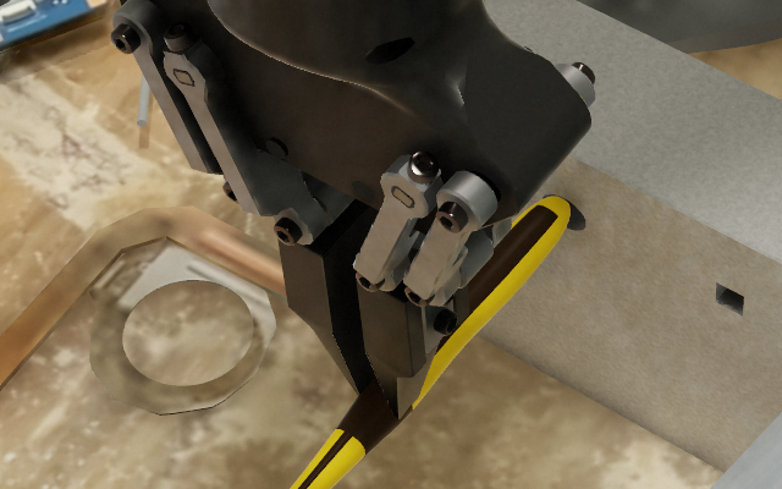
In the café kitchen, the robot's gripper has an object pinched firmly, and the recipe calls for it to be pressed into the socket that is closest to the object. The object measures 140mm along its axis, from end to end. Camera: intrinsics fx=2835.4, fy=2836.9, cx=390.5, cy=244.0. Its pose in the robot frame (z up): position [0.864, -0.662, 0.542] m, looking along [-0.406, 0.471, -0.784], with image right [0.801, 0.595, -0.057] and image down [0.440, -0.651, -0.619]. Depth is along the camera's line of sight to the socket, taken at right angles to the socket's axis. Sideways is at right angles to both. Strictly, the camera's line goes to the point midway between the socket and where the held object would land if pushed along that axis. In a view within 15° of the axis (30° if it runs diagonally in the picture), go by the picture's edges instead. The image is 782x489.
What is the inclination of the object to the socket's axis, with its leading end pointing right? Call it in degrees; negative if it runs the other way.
0
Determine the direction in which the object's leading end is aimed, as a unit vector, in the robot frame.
[0.01, 1.00, 0.02]
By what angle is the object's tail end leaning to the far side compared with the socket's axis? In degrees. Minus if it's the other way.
+1
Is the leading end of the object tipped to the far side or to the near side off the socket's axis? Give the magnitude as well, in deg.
near side, 1°
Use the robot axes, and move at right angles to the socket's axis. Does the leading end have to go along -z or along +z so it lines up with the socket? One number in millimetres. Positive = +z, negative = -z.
-5.1
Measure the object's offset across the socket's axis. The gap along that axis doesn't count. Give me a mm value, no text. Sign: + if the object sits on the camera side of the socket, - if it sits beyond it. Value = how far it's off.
4.7
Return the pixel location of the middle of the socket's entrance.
(564, 212)
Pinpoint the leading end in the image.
(562, 201)
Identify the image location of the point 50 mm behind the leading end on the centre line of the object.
(432, 349)
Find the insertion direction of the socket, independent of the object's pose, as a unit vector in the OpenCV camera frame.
[0.60, -0.65, 0.47]
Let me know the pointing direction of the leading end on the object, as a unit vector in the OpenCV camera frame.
[0.60, -0.66, 0.45]
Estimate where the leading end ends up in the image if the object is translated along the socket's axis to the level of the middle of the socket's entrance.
(564, 199)
